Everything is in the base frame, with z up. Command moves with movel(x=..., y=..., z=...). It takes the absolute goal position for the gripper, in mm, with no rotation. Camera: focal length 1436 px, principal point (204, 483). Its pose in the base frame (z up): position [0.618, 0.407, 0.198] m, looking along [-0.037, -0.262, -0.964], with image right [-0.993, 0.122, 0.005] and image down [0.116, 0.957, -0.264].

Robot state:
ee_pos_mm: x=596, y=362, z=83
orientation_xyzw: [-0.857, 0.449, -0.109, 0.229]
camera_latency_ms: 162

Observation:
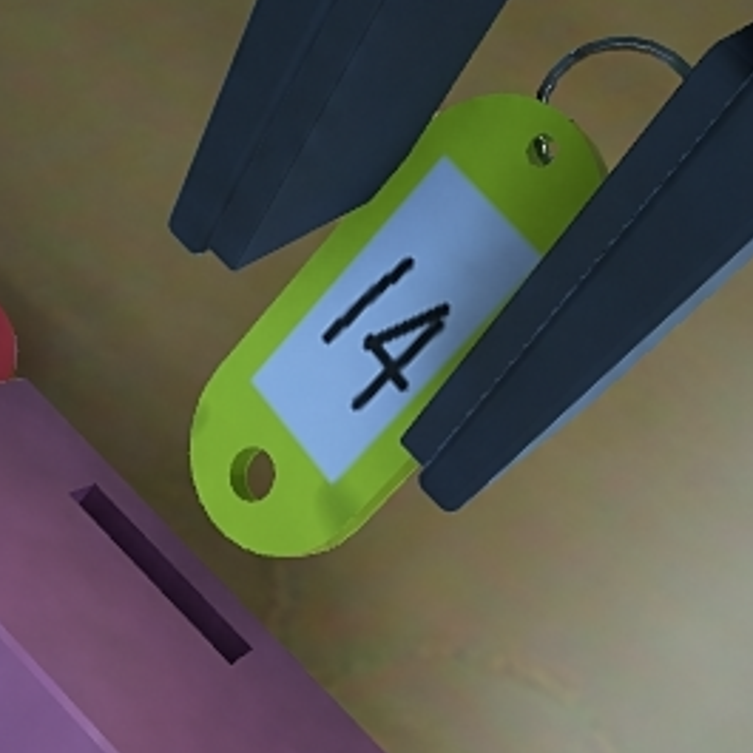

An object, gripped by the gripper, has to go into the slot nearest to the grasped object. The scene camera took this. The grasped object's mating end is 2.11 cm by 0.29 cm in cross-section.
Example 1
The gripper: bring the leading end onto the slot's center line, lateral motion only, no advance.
movel(x=596, y=360, z=81)
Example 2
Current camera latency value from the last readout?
162 ms
